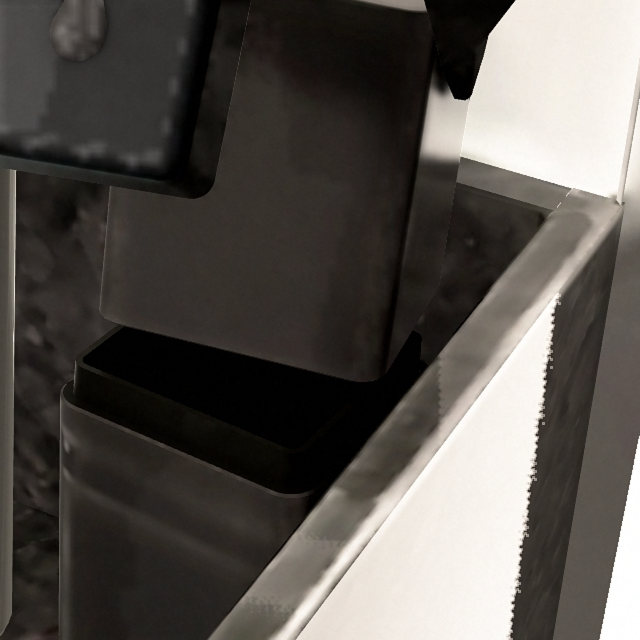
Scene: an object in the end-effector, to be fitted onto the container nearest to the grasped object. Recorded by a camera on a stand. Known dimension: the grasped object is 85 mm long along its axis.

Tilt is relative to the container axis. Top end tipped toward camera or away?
away

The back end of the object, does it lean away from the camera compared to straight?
Yes

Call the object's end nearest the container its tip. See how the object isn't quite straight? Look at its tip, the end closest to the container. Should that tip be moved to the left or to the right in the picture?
Right

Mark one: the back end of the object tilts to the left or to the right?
right

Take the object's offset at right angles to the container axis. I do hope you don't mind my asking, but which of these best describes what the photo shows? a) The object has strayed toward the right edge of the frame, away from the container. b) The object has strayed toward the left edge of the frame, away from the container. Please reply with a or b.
a

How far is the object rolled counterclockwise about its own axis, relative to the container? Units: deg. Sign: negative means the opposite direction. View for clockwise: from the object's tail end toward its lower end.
14.5

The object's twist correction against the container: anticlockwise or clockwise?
The twist correction is clockwise.

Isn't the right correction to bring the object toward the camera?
Yes

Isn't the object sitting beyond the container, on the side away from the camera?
Yes

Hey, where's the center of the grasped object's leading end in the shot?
(275, 298)

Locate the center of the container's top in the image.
(251, 348)

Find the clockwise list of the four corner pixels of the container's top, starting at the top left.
(67, 362), (215, 253), (428, 335), (293, 458)

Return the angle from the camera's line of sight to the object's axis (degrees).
65.2

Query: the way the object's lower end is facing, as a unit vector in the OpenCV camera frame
[-0.12, 0.90, 0.43]

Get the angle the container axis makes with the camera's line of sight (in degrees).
56.3

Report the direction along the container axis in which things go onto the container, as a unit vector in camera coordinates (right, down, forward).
[-0.07, 0.84, 0.54]

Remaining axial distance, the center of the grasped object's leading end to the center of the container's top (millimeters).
5.3 mm

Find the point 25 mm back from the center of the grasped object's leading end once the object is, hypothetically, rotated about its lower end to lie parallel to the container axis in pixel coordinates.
(281, 206)

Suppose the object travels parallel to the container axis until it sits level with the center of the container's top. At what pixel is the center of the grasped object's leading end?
(273, 317)

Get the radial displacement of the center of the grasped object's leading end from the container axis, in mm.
14.9
